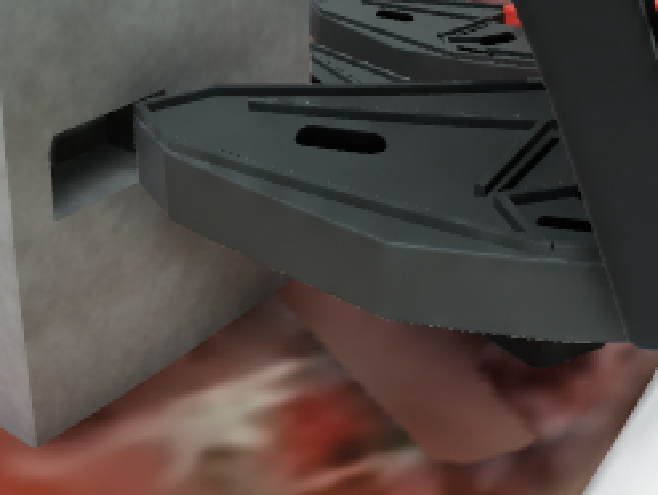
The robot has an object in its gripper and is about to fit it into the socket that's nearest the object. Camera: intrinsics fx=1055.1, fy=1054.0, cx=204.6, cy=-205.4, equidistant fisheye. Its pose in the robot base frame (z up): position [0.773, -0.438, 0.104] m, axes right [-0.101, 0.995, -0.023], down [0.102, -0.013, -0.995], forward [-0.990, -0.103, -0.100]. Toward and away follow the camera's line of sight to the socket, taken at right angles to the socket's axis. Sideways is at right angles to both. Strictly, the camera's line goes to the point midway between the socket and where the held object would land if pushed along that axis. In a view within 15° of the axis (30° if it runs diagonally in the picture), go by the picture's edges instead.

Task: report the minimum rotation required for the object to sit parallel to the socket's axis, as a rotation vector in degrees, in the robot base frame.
[-1, 1, -15]

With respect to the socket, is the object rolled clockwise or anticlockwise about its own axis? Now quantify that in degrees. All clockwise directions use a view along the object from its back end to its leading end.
Anticlockwise, 2°

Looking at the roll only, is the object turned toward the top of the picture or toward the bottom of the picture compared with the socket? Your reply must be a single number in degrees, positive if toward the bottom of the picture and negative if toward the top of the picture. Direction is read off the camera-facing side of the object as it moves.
2

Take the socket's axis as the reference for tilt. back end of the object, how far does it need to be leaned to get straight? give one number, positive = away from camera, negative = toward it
-12°

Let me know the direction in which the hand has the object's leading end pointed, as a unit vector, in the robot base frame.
[-0.33, -0.95, -0.02]

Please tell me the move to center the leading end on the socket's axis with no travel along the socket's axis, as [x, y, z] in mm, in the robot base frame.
[1.5, -1.0, -2.1]

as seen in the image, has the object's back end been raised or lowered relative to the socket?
it's been raised.

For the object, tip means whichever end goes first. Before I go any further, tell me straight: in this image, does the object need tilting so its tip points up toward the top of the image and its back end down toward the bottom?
Yes

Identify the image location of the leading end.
(137, 140)

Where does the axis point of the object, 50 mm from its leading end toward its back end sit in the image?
(507, 189)

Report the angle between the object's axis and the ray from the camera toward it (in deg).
63°

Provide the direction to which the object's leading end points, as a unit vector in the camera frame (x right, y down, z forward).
[-0.91, 0.00, 0.42]

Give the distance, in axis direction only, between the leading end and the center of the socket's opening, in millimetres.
2.9 mm

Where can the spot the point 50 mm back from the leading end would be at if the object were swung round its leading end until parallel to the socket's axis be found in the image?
(472, 244)
